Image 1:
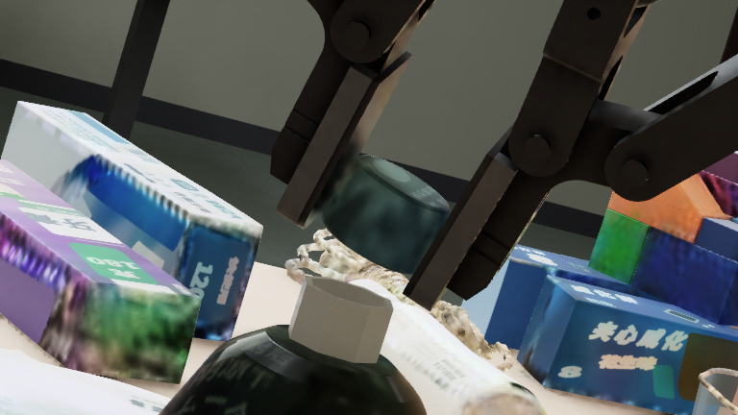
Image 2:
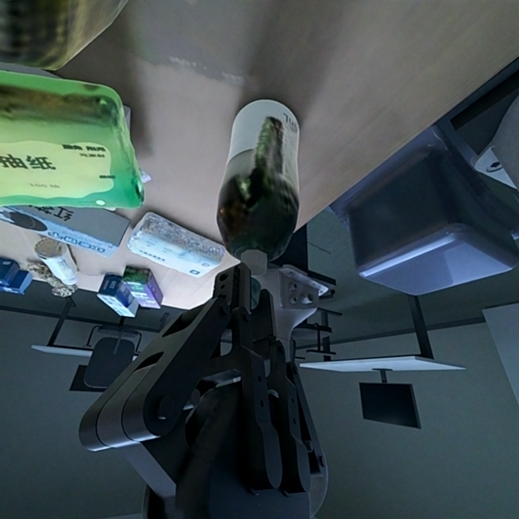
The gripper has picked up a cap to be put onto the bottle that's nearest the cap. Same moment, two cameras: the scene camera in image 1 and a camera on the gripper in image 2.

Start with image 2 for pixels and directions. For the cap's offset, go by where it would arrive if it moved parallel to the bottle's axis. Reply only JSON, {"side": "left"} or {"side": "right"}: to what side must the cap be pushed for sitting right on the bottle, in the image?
{"side": "right"}
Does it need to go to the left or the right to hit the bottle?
right
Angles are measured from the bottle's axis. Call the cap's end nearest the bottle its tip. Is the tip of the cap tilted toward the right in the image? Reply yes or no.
yes
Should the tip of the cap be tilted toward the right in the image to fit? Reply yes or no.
no
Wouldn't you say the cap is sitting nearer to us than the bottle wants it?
No
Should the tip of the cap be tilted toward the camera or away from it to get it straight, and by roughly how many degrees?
Toward the camera, 11.5°
